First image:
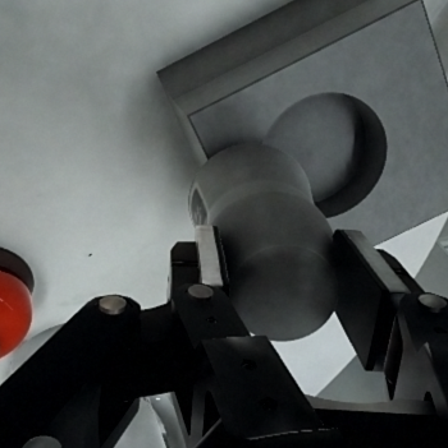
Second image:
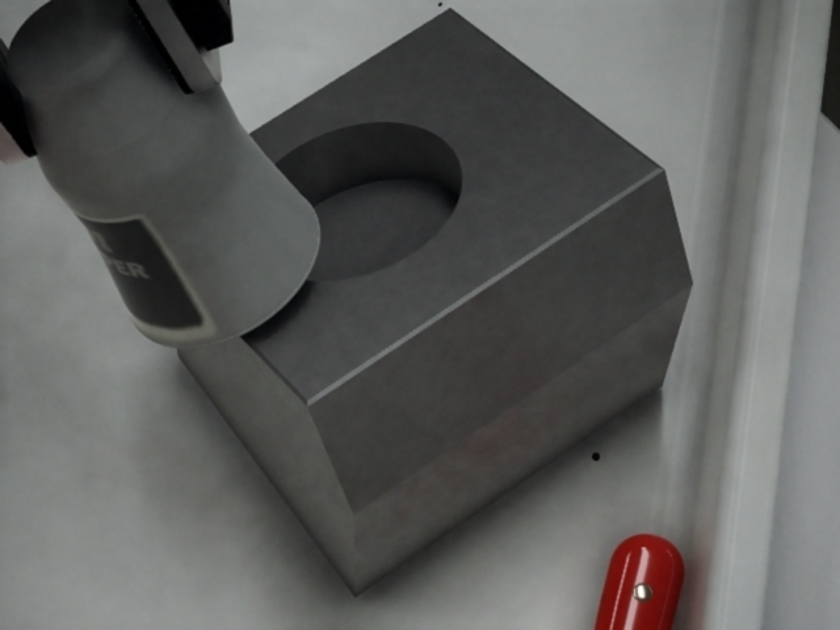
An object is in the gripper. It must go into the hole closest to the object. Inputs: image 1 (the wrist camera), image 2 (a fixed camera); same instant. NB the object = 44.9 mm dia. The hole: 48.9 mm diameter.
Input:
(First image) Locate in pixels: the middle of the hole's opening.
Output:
[323, 158]

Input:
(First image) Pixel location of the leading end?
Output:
[249, 201]

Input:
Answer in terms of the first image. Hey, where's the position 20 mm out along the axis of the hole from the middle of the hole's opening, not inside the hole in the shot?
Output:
[346, 173]

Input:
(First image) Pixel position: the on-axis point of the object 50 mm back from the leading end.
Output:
[272, 264]

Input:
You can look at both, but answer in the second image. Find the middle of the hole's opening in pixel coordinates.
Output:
[352, 199]

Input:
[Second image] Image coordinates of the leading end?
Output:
[222, 264]

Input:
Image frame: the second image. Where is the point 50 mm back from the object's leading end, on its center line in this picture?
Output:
[114, 102]

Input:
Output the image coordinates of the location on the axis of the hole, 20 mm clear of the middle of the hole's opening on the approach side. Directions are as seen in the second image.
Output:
[326, 130]

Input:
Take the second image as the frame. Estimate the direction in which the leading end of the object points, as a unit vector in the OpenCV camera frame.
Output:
[0.37, 0.62, 0.69]

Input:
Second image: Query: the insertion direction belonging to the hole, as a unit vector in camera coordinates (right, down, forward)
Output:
[0.25, 0.68, 0.69]

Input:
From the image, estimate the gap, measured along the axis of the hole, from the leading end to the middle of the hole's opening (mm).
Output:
5 mm

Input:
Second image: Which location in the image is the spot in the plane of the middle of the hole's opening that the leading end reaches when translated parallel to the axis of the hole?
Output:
[229, 279]

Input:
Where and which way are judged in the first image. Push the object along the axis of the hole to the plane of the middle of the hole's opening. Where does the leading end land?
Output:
[245, 197]

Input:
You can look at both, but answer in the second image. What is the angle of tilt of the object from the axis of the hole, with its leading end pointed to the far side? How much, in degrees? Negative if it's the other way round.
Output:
1

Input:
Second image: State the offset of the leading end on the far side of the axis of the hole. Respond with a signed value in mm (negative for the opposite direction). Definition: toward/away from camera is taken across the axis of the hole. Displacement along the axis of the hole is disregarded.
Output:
-10

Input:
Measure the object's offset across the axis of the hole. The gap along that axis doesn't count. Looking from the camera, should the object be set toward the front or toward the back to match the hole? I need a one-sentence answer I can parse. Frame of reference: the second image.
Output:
It should be set toward the back.

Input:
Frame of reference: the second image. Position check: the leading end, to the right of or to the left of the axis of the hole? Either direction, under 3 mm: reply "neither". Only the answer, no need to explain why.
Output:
Left

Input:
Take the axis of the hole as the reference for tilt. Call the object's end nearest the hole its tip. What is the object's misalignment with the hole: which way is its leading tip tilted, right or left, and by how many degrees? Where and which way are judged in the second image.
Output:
Right, 8 degrees

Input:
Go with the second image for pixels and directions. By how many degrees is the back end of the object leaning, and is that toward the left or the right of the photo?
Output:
8°, toward the left.
